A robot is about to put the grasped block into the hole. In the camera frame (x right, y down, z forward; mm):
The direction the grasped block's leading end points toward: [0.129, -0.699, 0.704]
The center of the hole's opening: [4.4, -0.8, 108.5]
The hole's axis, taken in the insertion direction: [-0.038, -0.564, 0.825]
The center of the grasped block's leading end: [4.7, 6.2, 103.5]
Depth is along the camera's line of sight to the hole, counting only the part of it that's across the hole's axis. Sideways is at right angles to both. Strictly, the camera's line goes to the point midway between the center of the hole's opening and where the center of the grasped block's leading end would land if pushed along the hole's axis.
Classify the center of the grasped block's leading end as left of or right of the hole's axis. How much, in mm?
Left, 0.4 mm
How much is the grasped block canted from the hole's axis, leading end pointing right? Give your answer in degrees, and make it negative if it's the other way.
11
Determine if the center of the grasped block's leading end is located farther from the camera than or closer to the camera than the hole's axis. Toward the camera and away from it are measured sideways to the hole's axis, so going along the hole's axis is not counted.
Farther
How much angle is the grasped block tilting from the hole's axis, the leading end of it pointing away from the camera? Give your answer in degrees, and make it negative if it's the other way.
-9
